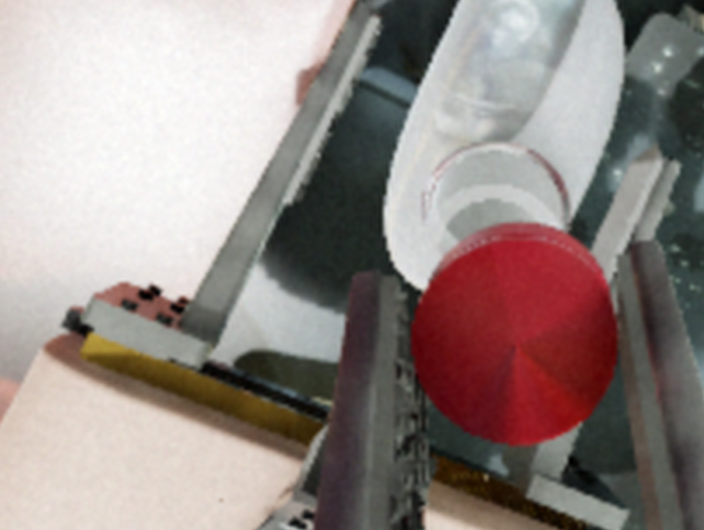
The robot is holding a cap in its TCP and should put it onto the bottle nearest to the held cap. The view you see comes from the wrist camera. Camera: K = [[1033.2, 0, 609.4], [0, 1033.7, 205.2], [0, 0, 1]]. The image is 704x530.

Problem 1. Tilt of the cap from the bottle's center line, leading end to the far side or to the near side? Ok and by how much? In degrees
Far side, 16.2°
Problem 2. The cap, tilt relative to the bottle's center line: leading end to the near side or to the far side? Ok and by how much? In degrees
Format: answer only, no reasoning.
Far side, 16.2°
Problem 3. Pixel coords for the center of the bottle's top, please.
(493, 248)
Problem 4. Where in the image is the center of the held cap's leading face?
(519, 317)
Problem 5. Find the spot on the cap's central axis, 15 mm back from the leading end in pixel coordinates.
(517, 339)
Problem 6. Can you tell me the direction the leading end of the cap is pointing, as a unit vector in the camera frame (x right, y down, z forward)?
[-0.06, -0.11, 0.99]
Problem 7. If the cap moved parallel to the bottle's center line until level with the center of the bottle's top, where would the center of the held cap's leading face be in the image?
(520, 250)
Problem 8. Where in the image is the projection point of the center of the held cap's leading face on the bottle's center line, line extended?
(488, 315)
